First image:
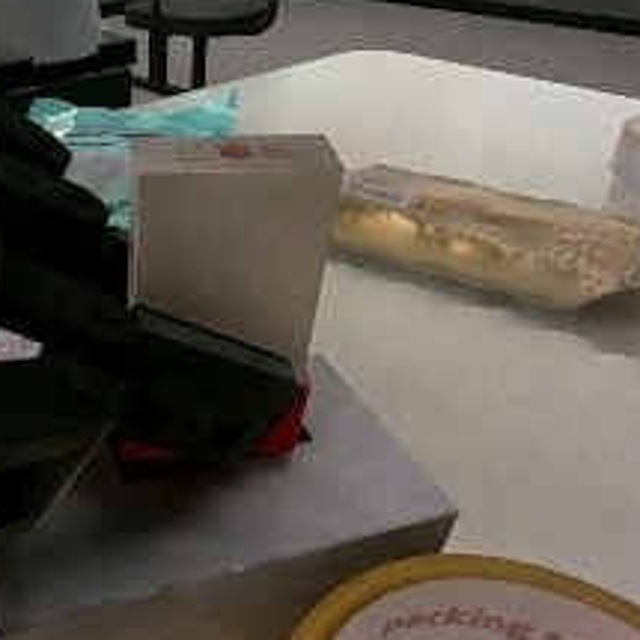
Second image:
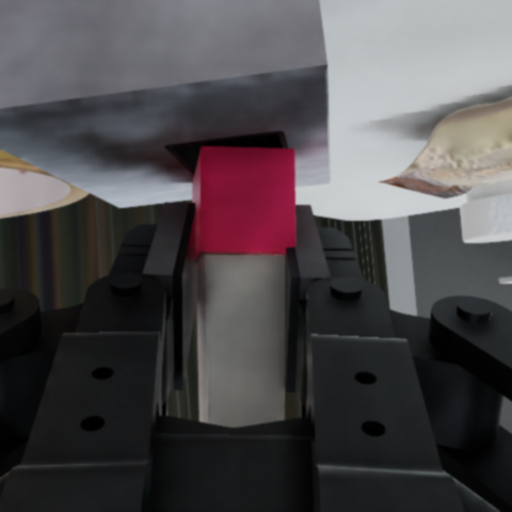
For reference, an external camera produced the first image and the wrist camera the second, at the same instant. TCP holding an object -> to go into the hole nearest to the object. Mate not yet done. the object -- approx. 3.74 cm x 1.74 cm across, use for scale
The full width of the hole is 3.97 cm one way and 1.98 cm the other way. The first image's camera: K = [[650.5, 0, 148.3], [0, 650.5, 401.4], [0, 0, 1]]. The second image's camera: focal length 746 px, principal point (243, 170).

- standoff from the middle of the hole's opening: 1.2 mm
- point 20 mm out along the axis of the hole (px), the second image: (247, 258)
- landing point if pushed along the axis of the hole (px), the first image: (203, 429)
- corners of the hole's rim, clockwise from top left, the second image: (171, 147), (278, 133), (290, 173), (207, 184)
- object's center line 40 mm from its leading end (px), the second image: (237, 366)
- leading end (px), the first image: (204, 425)
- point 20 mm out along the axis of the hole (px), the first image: (209, 357)
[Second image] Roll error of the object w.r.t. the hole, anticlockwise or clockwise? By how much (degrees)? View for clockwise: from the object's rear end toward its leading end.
clockwise, 13°
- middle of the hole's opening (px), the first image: (204, 429)
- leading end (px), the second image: (238, 167)
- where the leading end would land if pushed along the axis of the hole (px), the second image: (237, 162)
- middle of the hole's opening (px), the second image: (238, 162)
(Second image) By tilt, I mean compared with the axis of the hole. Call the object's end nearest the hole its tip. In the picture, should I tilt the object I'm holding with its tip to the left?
Yes
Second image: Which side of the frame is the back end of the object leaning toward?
Left
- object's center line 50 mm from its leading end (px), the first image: (226, 226)
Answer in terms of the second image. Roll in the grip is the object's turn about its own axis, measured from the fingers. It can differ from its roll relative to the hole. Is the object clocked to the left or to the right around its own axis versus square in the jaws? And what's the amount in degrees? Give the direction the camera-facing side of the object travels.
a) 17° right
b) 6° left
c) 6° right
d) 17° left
c
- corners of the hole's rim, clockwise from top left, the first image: (108, 419), (266, 386), (304, 439), (132, 479)
